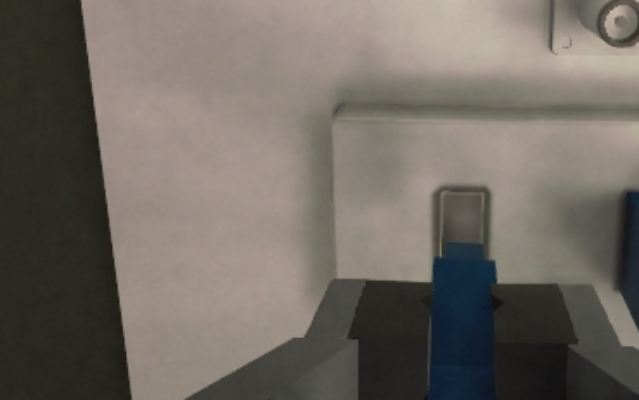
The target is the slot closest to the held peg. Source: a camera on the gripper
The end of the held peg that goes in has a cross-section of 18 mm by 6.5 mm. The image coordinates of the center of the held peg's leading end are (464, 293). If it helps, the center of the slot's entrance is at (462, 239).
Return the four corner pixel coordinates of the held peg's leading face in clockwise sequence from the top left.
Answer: (445, 241), (483, 242), (482, 343), (444, 342)

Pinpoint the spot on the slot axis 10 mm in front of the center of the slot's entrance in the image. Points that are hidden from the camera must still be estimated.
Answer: (462, 269)

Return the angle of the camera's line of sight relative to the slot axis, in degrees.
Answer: 31°

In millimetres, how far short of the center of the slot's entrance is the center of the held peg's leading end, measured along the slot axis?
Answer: 16.7 mm

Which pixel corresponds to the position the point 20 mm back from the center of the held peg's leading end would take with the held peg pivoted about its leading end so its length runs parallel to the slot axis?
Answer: (465, 386)

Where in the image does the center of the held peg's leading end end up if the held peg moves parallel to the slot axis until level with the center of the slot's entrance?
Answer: (462, 239)

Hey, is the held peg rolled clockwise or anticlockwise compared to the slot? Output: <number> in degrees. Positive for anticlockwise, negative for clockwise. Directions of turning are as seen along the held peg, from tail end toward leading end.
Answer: 0

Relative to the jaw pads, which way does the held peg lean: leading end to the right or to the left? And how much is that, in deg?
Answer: 0°

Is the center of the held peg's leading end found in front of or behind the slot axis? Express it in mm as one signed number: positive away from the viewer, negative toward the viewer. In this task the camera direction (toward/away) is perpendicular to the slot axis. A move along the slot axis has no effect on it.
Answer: 0.0

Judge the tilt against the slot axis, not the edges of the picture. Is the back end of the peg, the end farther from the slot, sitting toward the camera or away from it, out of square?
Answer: Toward the camera
